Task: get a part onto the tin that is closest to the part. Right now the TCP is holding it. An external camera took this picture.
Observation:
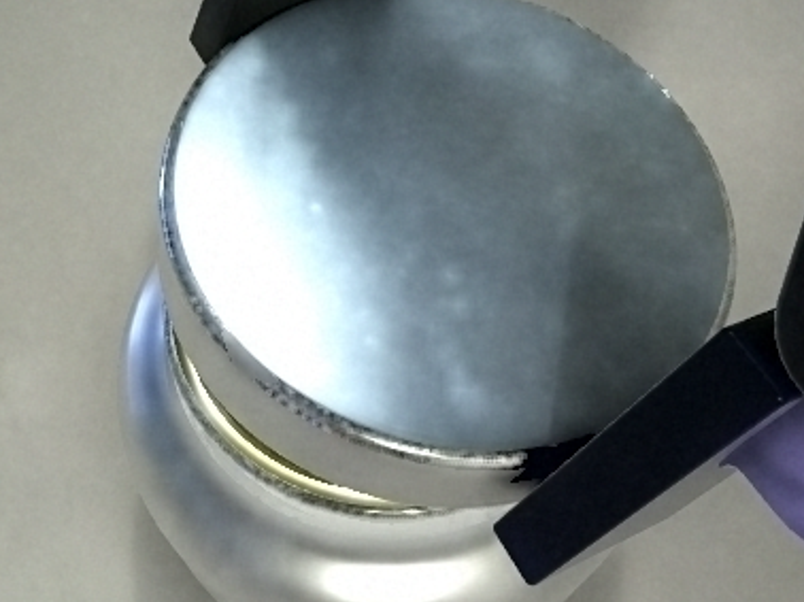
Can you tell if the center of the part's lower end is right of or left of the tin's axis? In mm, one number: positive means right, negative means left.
4.6
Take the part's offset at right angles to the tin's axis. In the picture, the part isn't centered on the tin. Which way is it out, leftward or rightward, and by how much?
Rightward, 4.6 mm
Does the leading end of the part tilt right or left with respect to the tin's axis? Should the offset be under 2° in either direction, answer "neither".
left
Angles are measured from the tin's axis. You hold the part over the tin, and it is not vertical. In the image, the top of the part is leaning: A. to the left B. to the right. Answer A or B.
B
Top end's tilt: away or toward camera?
away
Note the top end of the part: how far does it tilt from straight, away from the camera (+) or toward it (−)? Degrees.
4°
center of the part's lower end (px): (423, 250)
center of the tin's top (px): (383, 293)
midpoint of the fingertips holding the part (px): (381, 279)
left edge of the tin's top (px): (161, 278)
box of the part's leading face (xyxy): [158, 47, 689, 509]
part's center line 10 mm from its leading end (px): (442, 205)
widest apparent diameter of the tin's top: 455 px
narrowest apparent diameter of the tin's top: 402 px
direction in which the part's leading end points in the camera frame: [-0.05, 0.50, 0.87]
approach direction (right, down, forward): [0.12, 0.45, 0.88]
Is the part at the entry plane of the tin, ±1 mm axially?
no
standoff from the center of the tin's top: 12.8 mm
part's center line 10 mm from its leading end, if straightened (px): (427, 209)
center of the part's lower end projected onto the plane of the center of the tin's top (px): (418, 296)
